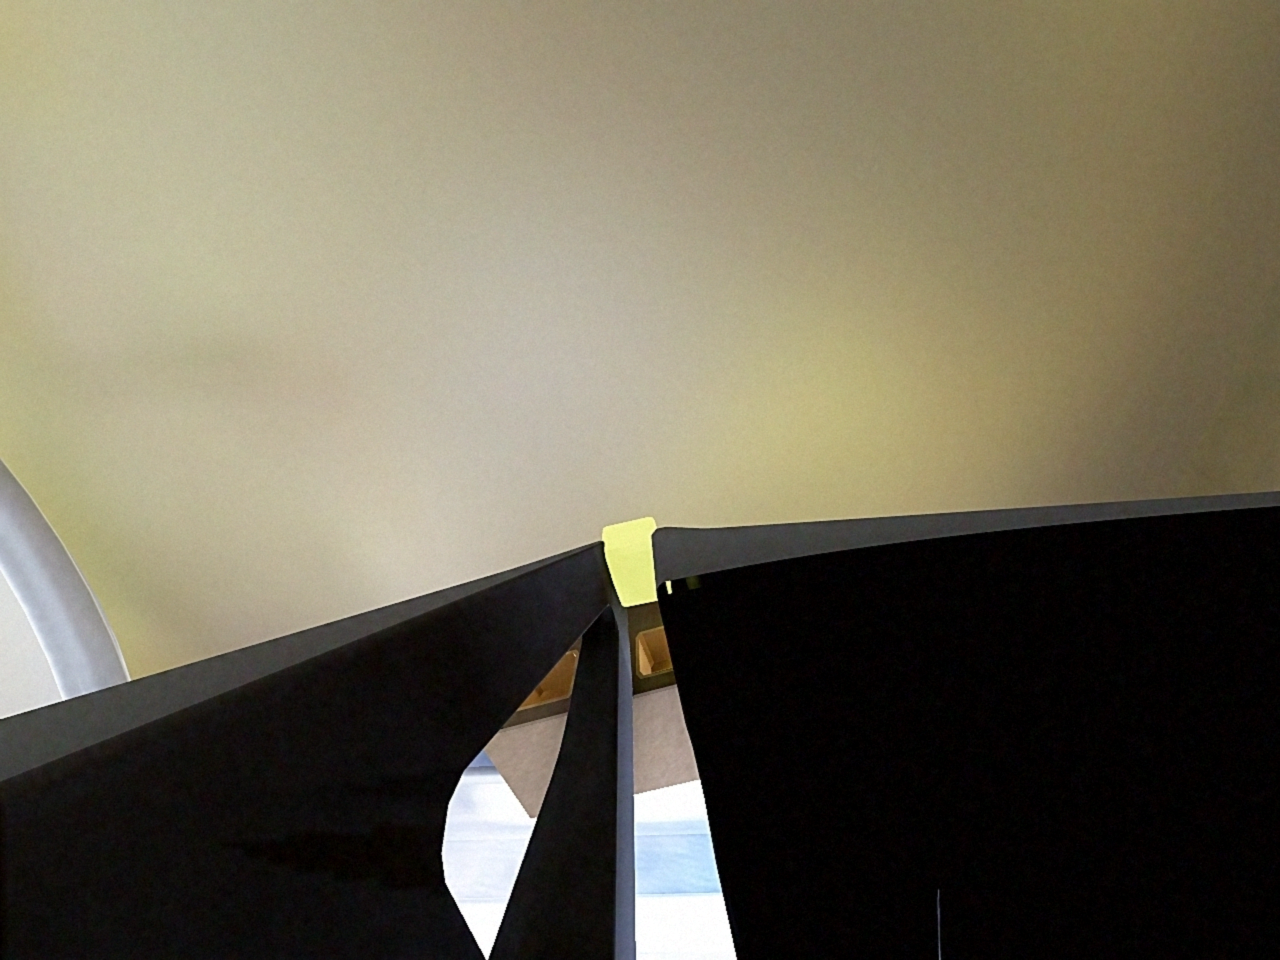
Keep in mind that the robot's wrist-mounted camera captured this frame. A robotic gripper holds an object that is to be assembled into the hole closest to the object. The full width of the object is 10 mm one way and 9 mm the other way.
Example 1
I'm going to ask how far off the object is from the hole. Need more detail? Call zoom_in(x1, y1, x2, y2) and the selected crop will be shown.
zoom_in(550, 470, 780, 700)
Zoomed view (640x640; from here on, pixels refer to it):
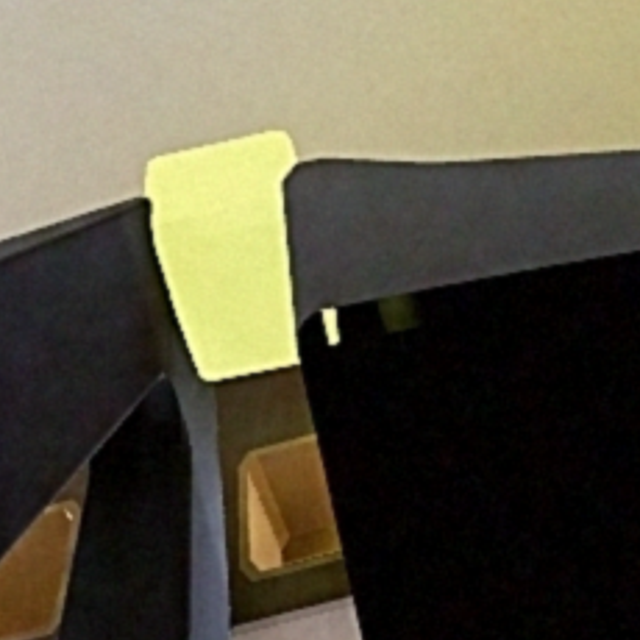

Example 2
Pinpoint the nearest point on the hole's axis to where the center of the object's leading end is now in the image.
(279, 365)

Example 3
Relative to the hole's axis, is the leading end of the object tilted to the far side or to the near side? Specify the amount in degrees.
Far side, 9 degrees

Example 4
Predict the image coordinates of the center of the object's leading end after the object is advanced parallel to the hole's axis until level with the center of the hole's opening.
(314, 451)

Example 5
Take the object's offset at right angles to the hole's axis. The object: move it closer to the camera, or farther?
Closer

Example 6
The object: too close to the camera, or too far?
Too far

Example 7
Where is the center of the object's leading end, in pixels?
(268, 329)

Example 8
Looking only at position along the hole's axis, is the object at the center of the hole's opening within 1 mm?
No

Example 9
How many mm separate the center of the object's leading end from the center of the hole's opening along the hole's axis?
11.4 mm

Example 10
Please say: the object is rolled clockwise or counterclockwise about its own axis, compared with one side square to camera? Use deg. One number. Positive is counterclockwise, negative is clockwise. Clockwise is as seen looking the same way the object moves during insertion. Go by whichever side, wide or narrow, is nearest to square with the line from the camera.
-13

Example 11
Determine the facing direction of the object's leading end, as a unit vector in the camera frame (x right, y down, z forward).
[0.26, 0.83, 0.50]

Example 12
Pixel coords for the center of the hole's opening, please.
(328, 491)

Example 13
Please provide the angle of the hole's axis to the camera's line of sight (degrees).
47 degrees

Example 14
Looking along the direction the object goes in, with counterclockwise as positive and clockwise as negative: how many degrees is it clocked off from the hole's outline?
-3°

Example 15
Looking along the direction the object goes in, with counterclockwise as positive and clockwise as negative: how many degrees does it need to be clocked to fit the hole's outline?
3°

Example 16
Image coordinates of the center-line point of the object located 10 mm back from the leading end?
(230, 223)

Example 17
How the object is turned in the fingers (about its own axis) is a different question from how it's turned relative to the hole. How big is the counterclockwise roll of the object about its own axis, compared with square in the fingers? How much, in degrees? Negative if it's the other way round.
-2
